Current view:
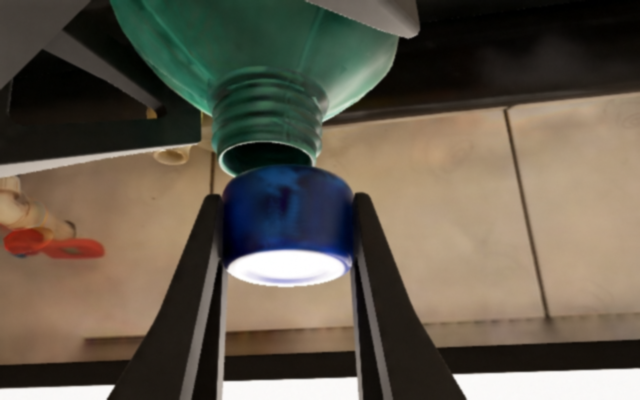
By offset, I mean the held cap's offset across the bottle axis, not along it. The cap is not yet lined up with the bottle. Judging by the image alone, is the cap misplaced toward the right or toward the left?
Toward the right
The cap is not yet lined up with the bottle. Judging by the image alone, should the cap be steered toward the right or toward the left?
Toward the left
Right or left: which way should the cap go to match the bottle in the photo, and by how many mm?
Left, 6 mm
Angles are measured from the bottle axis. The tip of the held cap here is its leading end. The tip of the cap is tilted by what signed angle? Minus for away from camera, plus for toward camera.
-4.8°
